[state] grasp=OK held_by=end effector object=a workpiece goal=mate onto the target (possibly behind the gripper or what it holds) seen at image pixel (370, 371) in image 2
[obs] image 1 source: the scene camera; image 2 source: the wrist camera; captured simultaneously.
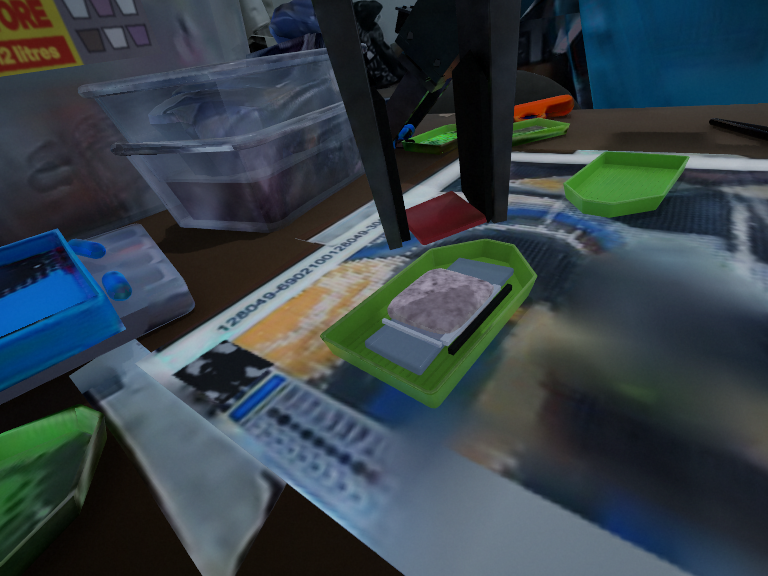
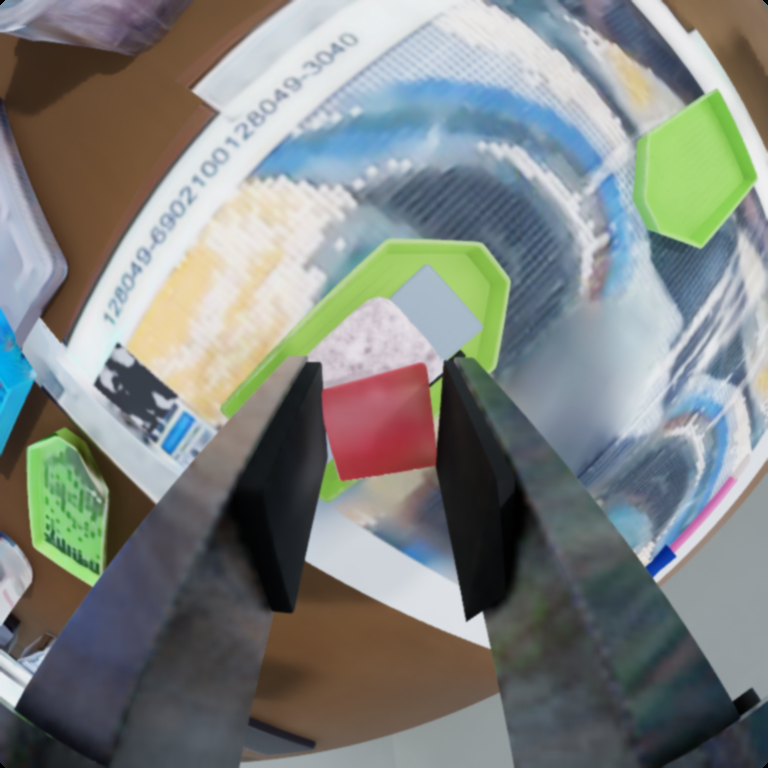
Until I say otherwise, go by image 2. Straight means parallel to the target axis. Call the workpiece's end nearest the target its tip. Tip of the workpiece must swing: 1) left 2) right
1

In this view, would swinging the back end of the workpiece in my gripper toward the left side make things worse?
Yes

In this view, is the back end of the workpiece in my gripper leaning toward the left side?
Yes

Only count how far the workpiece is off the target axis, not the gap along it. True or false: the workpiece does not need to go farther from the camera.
True

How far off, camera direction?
2 mm too far from the camera.

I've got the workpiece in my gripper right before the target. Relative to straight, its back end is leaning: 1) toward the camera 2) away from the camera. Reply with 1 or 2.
2

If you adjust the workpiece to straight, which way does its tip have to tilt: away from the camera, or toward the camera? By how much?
Away from the camera, 3 degrees
